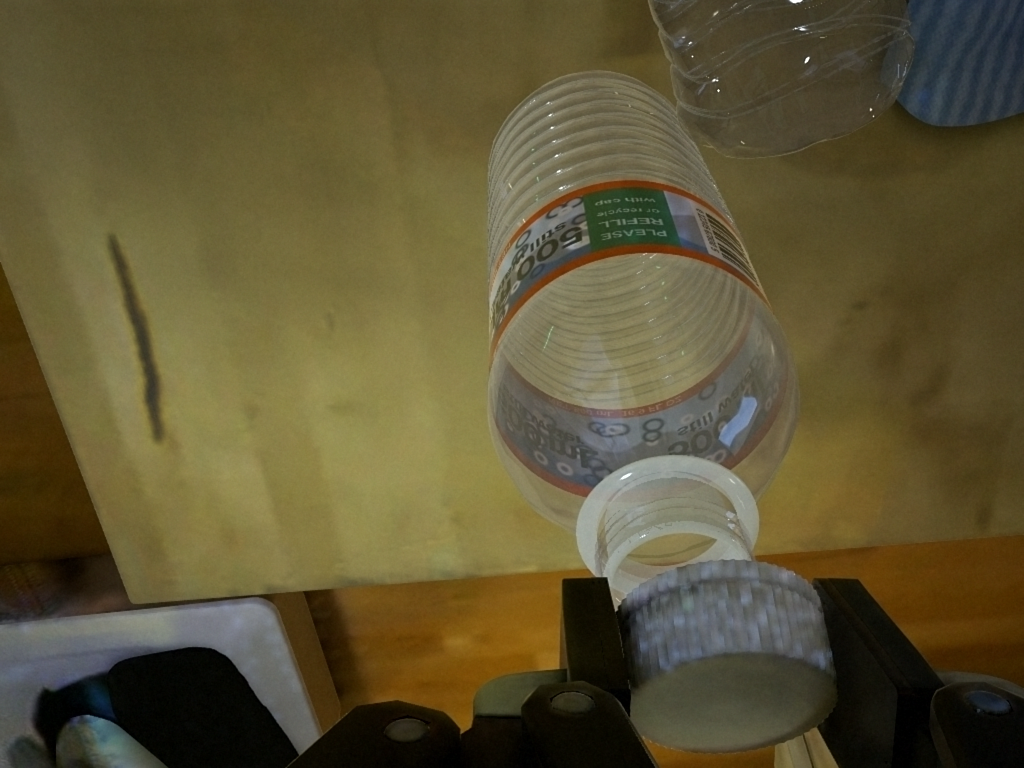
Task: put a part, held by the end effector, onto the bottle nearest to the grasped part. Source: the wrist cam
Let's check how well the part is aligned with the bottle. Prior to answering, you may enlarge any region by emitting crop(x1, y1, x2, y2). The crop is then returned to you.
crop(500, 328, 940, 768)
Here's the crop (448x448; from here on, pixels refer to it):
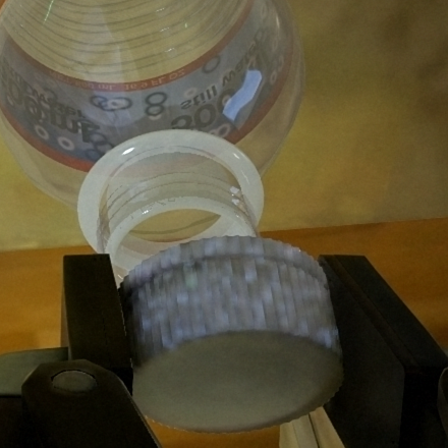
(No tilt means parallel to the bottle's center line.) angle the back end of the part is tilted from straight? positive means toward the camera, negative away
-13°
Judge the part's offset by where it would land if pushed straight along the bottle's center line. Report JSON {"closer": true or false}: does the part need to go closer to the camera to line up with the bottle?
{"closer": false}
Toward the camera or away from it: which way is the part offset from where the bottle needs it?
Toward
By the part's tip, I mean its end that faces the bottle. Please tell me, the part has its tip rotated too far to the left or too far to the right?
Too far to the right.
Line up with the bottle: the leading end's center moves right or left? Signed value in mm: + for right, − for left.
-4.6
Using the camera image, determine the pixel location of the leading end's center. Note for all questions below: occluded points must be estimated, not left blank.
[219, 293]
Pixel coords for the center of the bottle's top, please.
[182, 261]
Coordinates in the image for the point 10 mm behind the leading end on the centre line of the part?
[229, 356]
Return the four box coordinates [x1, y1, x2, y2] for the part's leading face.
[114, 233, 326, 346]
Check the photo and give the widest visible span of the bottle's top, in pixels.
156 px
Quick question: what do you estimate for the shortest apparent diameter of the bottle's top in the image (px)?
113 px
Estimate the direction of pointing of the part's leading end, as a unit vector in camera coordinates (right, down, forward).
[-0.01, -0.72, 0.70]
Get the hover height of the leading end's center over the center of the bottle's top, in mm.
16.7 mm
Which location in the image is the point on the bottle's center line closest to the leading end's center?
[197, 338]
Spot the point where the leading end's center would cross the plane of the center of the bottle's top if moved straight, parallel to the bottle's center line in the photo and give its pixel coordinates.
[202, 218]
